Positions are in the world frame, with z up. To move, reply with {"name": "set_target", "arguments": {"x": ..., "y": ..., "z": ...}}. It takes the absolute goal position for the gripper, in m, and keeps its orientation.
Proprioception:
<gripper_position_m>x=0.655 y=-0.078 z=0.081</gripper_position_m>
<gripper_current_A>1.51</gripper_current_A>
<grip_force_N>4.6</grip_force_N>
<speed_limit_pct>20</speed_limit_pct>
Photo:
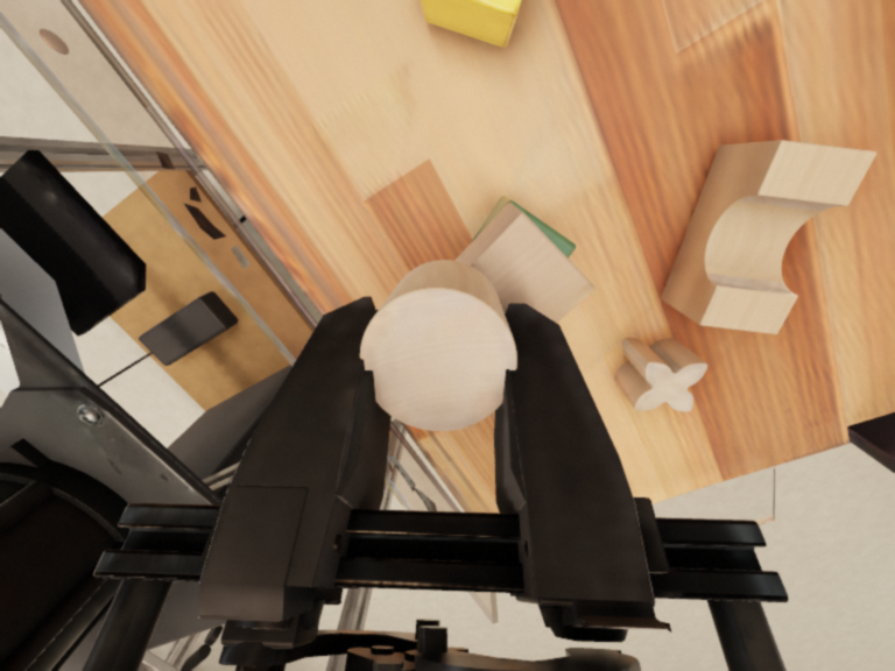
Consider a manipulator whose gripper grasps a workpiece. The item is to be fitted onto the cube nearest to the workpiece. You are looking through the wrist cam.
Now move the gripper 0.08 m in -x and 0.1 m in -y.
{"name": "set_target", "arguments": {"x": 0.575, "y": -0.178, "z": 0.081}}
